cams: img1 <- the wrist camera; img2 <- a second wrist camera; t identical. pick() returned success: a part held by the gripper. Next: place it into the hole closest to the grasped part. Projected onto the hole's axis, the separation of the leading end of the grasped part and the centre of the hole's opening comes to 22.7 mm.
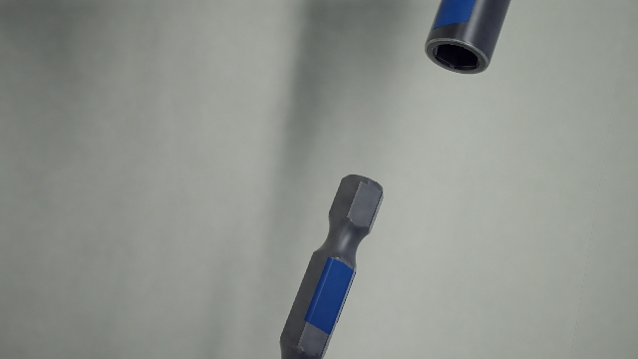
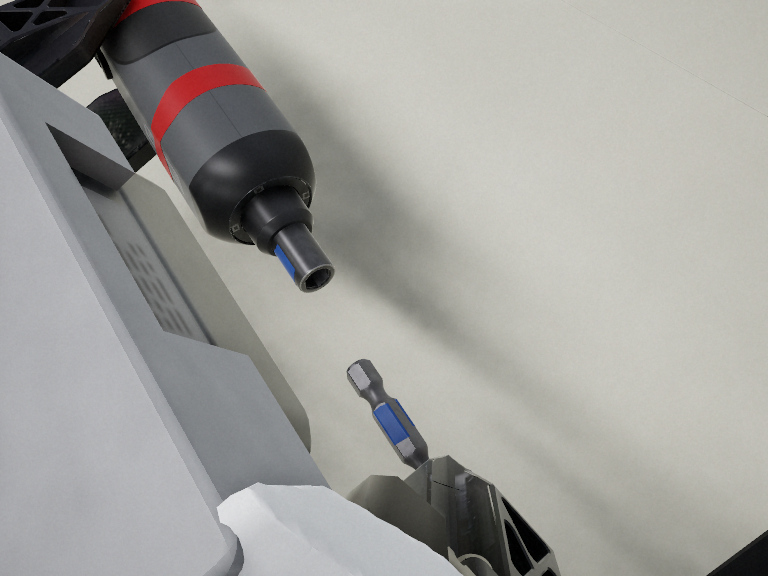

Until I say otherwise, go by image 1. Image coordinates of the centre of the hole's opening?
[455, 57]
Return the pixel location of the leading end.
[365, 181]
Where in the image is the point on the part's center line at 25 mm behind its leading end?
[303, 344]
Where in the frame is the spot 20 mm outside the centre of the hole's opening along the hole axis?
[413, 176]
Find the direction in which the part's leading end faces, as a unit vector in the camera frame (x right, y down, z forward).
[0.36, -0.91, 0.22]
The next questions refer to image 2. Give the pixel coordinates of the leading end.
[356, 365]
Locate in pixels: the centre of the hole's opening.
[317, 279]
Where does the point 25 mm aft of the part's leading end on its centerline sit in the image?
[413, 451]
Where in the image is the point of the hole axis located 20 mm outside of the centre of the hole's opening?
[359, 340]
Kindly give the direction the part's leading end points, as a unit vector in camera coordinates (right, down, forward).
[-0.53, -0.73, 0.43]
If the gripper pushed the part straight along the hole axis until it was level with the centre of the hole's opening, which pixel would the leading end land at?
[309, 296]
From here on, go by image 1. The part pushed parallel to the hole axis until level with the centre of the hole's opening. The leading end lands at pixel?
[414, 48]
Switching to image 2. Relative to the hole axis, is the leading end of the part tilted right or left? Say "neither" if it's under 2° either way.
neither
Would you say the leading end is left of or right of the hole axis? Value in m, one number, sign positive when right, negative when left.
-0.004
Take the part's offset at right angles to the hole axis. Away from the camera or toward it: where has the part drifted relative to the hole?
Away from it
